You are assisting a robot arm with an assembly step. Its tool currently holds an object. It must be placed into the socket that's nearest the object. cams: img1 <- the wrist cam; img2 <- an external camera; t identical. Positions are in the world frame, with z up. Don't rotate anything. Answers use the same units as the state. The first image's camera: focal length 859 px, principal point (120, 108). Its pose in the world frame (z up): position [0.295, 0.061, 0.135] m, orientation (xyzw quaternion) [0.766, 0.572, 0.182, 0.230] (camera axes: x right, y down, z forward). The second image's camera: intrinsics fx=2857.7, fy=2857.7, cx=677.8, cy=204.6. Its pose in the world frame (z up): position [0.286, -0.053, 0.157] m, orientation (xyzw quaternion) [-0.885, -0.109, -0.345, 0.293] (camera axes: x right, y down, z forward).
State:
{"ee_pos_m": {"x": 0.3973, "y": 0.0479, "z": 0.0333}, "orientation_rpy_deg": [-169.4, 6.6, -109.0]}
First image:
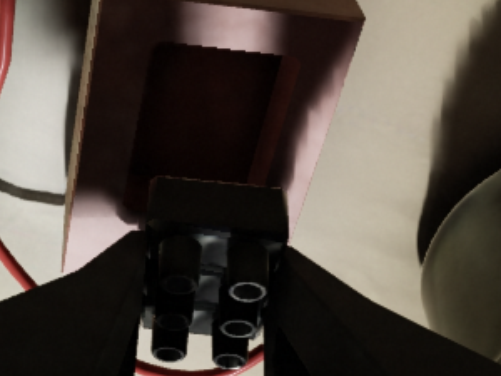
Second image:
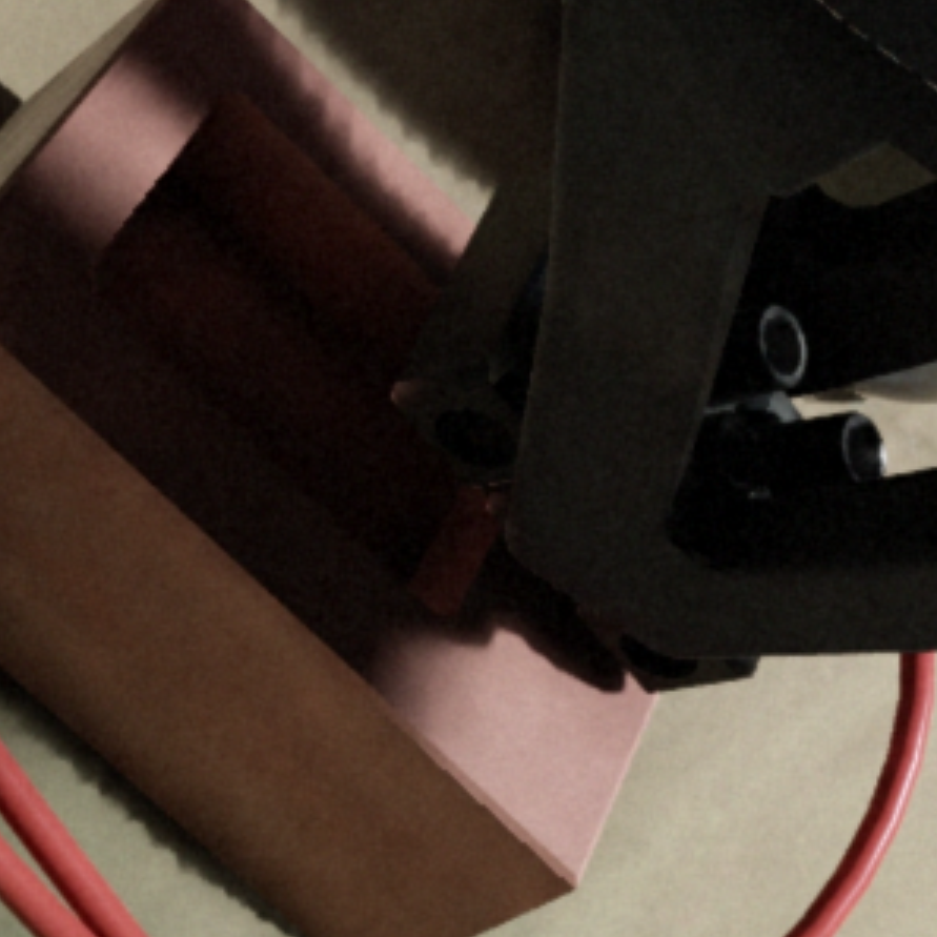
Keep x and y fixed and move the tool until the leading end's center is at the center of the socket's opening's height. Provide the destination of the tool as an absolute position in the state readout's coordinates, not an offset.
{"x": 0.3973, "y": 0.0479, "z": 0.0275}
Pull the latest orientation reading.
[-169.4, 6.6, -109.0]
